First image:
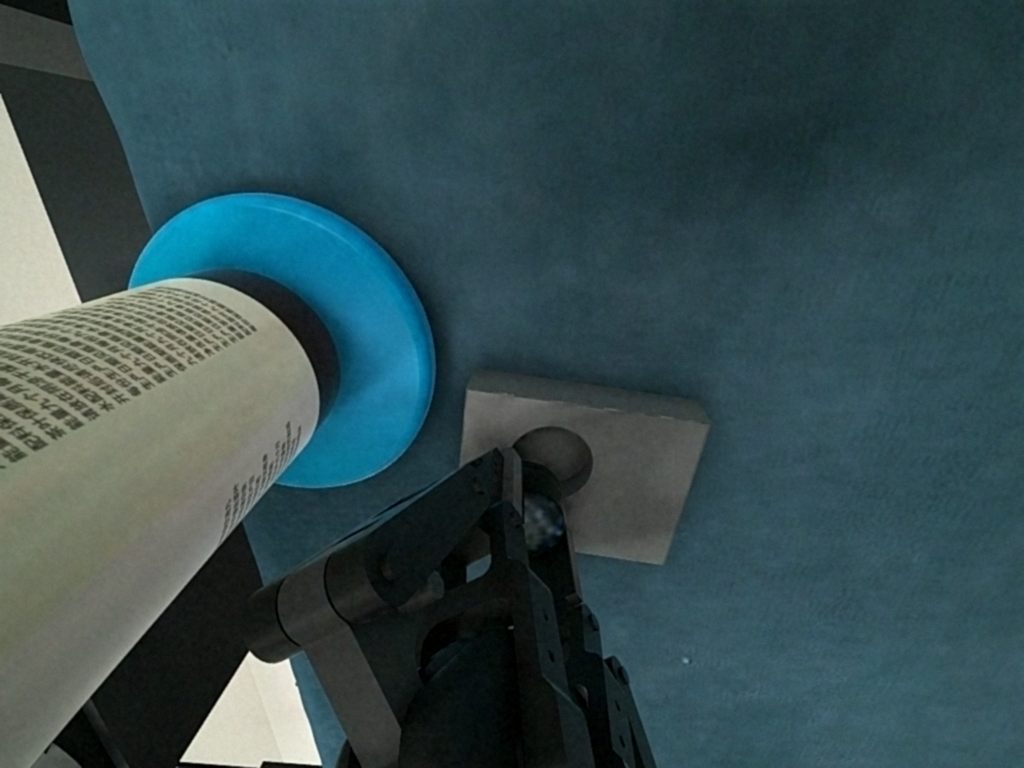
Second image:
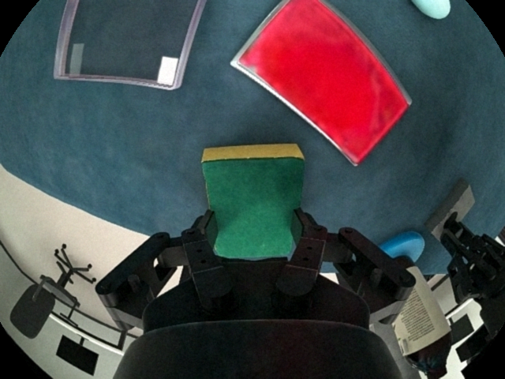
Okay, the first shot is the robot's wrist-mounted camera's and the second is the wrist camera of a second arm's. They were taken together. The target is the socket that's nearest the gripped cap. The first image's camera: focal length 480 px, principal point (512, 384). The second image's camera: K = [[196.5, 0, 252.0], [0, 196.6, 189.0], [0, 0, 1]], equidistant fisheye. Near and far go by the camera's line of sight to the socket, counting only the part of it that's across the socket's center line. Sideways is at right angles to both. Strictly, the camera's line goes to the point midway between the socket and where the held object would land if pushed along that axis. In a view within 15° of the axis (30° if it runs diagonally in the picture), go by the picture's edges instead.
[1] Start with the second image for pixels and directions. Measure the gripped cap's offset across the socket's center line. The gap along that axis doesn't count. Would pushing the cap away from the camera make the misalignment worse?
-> Yes

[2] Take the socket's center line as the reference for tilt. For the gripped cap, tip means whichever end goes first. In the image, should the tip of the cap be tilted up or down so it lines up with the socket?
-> up

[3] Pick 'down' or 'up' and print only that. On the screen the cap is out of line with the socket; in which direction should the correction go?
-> up

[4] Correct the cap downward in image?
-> No

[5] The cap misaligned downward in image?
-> Yes
